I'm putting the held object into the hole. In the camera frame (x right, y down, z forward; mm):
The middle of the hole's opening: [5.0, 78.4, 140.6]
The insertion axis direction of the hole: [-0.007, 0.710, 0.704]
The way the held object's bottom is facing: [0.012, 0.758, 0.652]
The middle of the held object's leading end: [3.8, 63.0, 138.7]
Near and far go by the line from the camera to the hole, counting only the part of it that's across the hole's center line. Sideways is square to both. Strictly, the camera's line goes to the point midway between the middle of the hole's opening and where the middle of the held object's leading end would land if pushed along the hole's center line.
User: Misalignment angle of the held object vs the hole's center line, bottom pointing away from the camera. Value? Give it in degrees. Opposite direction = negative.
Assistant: -4

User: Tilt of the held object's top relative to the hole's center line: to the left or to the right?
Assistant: left

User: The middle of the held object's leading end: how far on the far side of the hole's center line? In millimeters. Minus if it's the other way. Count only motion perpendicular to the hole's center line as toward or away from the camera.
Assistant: +9.2

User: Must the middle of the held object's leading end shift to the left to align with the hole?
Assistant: no
